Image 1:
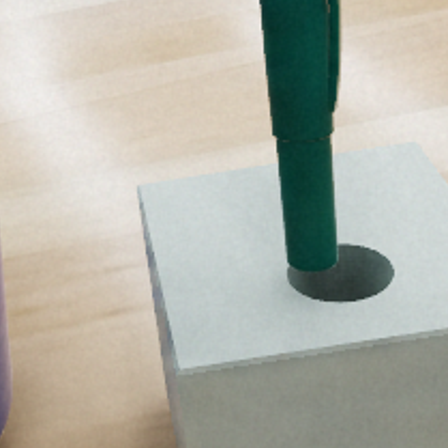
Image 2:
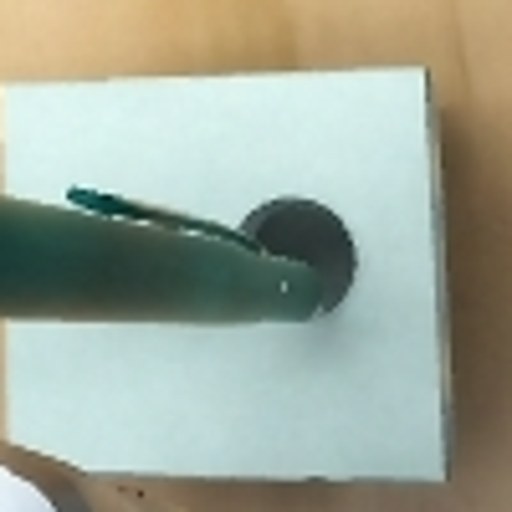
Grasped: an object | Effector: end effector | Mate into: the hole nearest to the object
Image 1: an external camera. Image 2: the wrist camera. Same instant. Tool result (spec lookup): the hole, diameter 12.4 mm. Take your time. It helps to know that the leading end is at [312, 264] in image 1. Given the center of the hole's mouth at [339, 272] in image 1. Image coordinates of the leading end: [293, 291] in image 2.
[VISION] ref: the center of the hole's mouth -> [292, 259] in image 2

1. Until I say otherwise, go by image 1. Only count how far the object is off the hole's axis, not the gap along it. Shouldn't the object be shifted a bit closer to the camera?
No
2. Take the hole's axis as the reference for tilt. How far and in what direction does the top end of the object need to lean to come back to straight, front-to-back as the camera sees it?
10° toward the camera
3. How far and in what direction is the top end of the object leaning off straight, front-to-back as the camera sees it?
10° away from the camera
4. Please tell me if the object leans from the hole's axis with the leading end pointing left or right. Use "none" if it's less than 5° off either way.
none
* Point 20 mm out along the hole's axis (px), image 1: [327, 118]
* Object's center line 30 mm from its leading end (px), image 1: [295, 12]
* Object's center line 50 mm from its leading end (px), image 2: [113, 268]
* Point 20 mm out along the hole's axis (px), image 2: [269, 259]
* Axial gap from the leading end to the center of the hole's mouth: 2 mm
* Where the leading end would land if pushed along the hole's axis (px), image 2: [295, 291]
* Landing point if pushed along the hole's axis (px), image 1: [313, 277]
